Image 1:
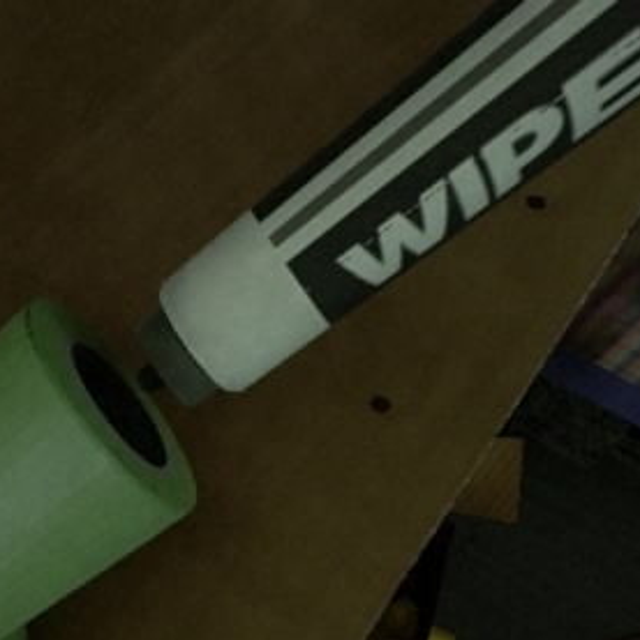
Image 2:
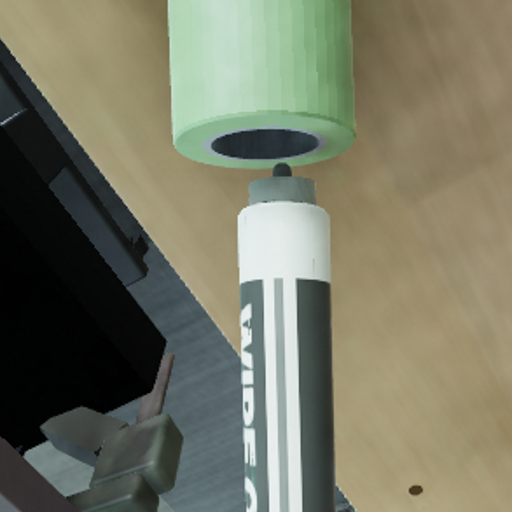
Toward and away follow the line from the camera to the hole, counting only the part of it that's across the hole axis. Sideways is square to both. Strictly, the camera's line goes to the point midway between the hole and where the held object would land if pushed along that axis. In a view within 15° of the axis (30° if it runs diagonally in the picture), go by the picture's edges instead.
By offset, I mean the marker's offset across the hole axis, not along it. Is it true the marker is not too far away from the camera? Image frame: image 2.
No

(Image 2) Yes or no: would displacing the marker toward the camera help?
Yes

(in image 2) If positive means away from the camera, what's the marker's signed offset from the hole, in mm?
+4 mm

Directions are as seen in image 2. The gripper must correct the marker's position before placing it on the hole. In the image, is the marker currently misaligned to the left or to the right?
To the right

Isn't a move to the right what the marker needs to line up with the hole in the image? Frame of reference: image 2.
No

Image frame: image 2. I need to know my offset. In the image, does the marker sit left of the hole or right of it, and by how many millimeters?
Right of it, 3 mm
